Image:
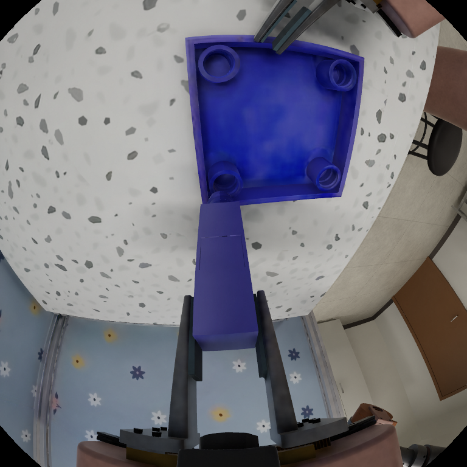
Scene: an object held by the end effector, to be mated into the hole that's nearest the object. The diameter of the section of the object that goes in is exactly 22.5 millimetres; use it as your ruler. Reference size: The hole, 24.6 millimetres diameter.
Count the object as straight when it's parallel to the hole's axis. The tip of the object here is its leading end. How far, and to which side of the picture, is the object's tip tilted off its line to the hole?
5° to the right

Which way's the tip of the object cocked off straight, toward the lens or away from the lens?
Toward

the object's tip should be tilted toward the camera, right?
no

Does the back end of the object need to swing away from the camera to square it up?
No

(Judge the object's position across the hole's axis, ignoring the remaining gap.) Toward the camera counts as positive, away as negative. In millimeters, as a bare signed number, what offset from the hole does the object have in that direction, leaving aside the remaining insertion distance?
-4.4

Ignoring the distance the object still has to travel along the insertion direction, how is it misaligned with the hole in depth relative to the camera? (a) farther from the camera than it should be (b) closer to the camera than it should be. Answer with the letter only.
a

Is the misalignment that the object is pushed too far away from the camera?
Yes

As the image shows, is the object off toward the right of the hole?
No

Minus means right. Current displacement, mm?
7.9 mm
